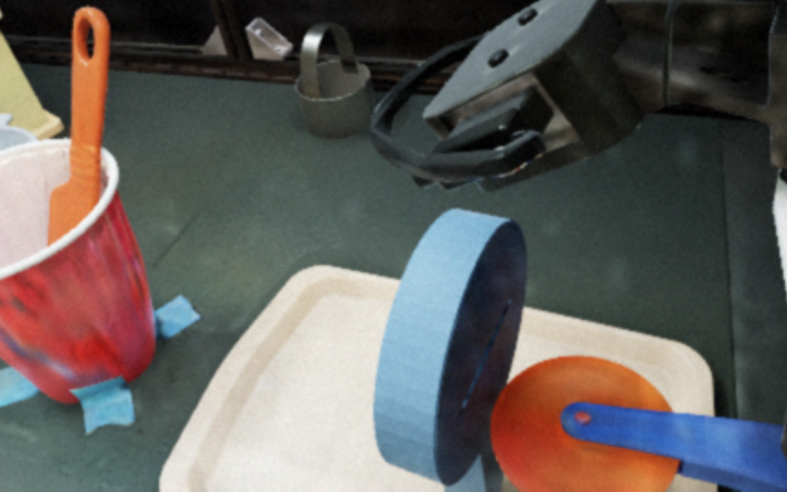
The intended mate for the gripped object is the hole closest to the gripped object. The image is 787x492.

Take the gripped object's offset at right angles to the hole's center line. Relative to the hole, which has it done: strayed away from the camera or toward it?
away
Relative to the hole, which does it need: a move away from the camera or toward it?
toward
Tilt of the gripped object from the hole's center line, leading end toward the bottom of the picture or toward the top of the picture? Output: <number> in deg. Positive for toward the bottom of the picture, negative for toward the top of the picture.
1
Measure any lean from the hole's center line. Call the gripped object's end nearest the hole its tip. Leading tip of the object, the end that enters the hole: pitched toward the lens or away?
Away
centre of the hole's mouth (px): (487,350)
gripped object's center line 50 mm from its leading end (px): (646,449)
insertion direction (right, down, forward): [-0.89, -0.18, 0.41]
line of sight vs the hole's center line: 76°
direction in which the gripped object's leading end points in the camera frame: [-0.88, -0.16, 0.44]
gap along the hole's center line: 2 mm
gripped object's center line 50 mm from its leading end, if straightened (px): (646,452)
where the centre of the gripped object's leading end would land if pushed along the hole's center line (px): (489,402)
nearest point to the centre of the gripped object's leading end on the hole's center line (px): (494,352)
